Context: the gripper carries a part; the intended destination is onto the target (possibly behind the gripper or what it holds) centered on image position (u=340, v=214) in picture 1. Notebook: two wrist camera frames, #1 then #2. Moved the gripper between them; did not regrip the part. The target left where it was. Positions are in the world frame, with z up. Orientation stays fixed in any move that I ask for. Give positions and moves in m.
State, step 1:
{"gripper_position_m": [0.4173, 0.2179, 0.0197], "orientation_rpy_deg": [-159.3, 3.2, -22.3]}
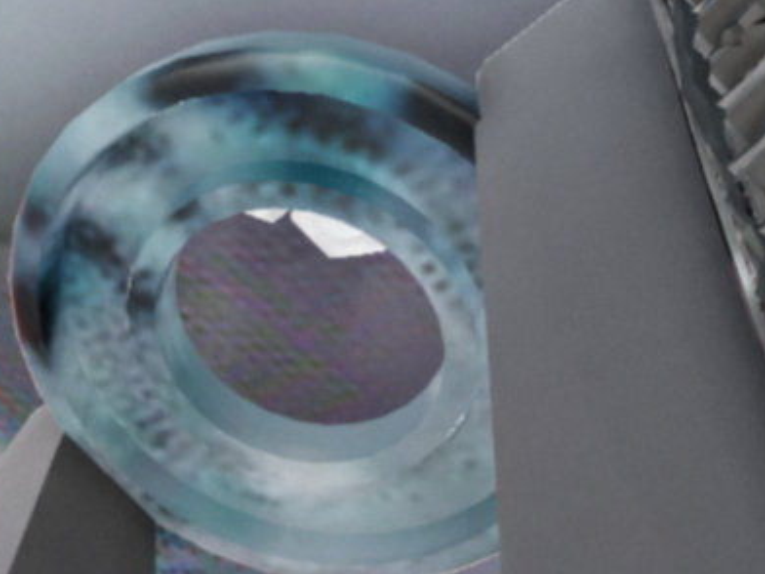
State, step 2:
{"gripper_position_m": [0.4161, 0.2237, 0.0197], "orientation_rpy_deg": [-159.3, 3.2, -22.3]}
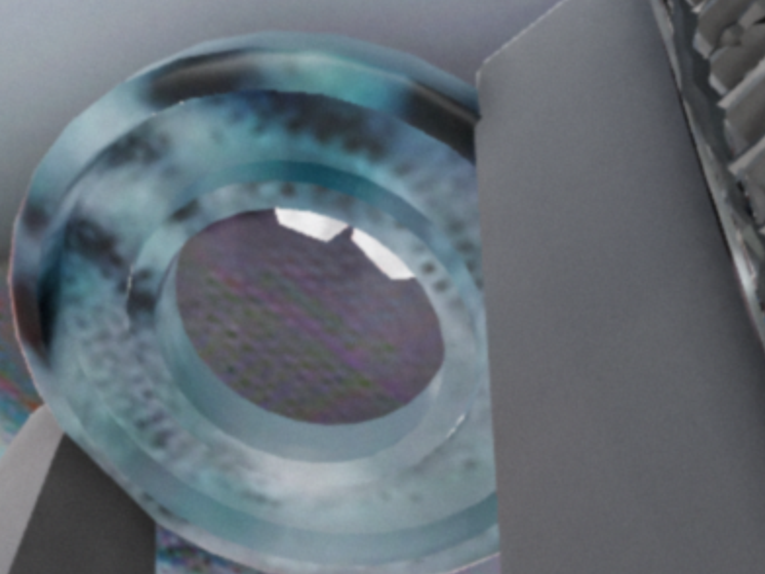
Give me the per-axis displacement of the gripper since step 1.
[-0.0012, 0.0058, 0.0000]
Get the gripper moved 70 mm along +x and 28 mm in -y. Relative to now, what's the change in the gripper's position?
[0.0700, -0.0280, 0.0000]
